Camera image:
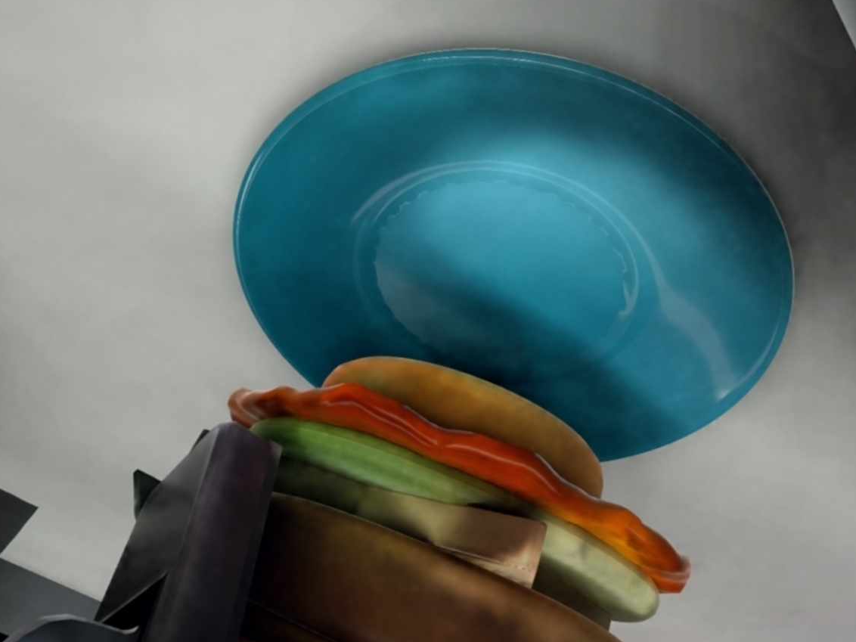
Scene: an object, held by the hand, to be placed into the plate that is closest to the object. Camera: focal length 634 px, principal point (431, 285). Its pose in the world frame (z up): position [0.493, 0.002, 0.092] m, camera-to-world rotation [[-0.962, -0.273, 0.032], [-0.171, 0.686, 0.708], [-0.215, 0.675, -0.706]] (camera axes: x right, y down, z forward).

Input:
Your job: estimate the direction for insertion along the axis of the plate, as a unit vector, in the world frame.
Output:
[0.00, 0.00, -1.00]
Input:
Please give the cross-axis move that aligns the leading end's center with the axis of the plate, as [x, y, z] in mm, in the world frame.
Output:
[0.6, -13.3, 0.0]
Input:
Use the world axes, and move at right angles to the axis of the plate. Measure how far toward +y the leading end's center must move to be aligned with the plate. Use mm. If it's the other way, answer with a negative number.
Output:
-13
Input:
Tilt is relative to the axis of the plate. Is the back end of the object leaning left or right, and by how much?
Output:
Left, 7°
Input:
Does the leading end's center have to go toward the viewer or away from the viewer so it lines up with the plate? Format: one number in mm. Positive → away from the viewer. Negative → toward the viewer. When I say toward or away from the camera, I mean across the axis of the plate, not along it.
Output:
-13
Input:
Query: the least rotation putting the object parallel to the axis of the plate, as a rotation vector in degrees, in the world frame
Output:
[16, -6, 0]
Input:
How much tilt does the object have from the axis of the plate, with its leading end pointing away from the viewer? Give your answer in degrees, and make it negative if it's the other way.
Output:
-15
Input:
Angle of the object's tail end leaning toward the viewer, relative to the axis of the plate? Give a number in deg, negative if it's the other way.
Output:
-15
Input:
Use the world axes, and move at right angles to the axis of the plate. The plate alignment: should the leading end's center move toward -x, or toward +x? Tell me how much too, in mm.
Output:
1 mm +x
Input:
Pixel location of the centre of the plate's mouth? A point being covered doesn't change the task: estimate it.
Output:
(489, 319)
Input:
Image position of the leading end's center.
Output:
(464, 422)
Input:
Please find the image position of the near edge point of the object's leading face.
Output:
(469, 367)
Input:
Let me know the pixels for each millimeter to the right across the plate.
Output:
5.4
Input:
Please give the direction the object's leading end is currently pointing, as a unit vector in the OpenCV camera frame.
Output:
[0.35, -0.81, 0.48]
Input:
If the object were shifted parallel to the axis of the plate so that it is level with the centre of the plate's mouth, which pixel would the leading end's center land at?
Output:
(476, 363)
